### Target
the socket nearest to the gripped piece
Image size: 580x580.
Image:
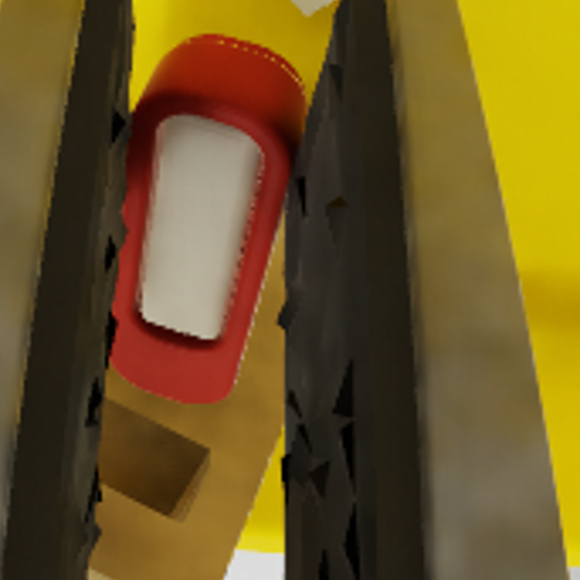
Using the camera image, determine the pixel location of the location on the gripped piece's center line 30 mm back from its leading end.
(215, 154)
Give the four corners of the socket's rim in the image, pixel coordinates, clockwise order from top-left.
(92, 390), (215, 452), (183, 524), (53, 458)
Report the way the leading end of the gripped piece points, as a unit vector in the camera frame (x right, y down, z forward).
[-0.16, 0.65, 0.74]
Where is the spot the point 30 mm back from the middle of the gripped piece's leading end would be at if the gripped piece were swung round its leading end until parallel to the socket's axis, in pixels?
(287, 143)
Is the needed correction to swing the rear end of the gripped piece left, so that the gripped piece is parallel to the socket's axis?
No
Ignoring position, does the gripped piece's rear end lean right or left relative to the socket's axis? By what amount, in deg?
Left, 8°
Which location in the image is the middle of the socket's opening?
(136, 456)
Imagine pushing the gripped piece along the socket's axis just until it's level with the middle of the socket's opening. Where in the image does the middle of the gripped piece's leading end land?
(139, 441)
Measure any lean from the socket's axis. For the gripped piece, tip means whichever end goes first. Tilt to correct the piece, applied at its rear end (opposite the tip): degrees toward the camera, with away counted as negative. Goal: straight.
-8°
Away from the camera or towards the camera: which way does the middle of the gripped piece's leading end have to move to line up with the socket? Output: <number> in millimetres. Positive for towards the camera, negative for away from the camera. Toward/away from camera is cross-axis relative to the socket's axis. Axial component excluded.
1.9
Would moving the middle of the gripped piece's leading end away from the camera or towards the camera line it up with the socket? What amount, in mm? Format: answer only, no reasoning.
Towards, 1.9 mm
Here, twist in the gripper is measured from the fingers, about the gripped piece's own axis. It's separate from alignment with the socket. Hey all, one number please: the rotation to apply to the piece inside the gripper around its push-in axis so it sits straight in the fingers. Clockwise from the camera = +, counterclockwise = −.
-14°
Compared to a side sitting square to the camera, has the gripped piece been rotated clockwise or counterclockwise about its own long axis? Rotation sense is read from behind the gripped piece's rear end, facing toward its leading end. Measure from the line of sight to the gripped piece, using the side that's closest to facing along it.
Clockwise
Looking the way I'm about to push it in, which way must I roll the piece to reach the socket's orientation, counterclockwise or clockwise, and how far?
Clockwise, 6°.
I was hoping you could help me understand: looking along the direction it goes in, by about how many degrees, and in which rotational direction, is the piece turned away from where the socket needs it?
6° counterclockwise
